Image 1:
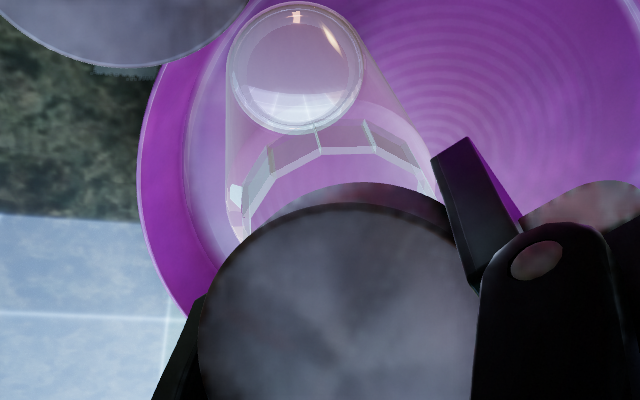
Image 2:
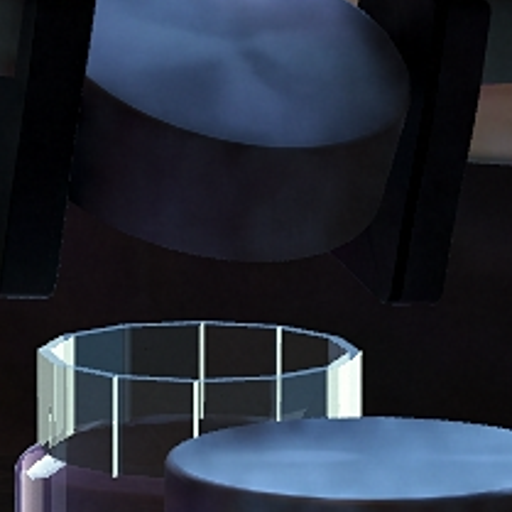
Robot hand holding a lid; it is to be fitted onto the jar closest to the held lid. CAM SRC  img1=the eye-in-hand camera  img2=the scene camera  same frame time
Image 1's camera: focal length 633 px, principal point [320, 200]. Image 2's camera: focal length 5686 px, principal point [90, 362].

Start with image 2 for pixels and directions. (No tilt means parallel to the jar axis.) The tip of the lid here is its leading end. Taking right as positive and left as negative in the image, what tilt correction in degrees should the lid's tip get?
12.9°

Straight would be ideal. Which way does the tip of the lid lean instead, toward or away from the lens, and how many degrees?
Away from the lens, 23.2°
